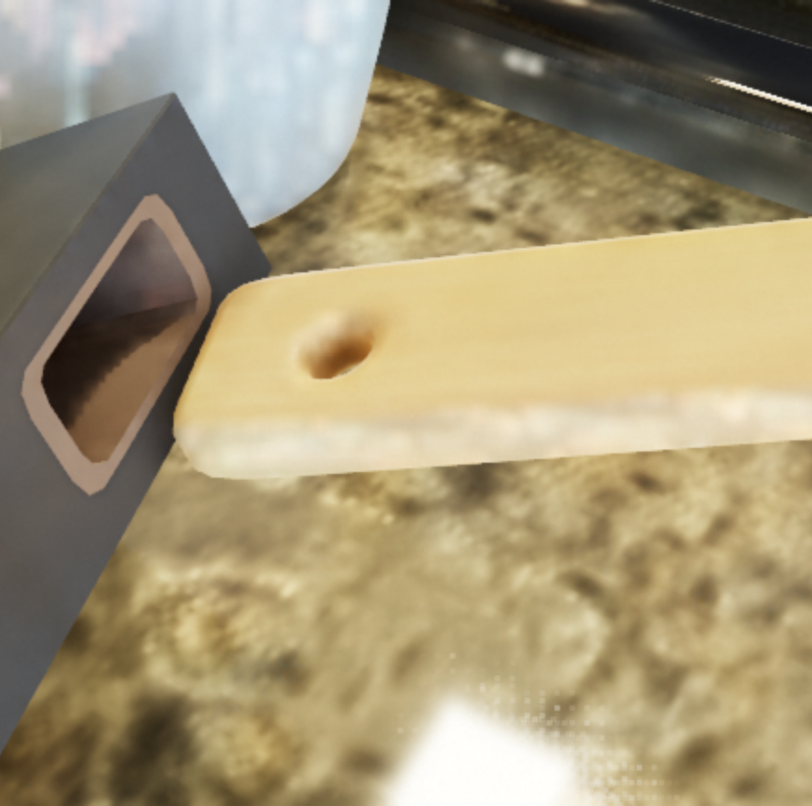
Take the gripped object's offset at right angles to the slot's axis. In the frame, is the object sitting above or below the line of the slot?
Below
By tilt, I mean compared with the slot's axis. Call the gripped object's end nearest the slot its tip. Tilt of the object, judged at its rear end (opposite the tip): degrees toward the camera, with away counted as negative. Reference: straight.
-4°
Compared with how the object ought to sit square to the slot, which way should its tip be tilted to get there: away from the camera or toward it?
Away from the camera
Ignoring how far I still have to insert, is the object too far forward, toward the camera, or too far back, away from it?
It's too far back.
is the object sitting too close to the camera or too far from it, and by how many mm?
too far from the camera, 10.9 mm
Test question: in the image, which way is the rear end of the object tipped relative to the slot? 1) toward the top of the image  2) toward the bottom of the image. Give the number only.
2
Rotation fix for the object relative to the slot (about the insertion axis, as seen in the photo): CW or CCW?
CW
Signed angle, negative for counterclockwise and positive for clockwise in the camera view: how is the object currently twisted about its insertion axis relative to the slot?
-7°
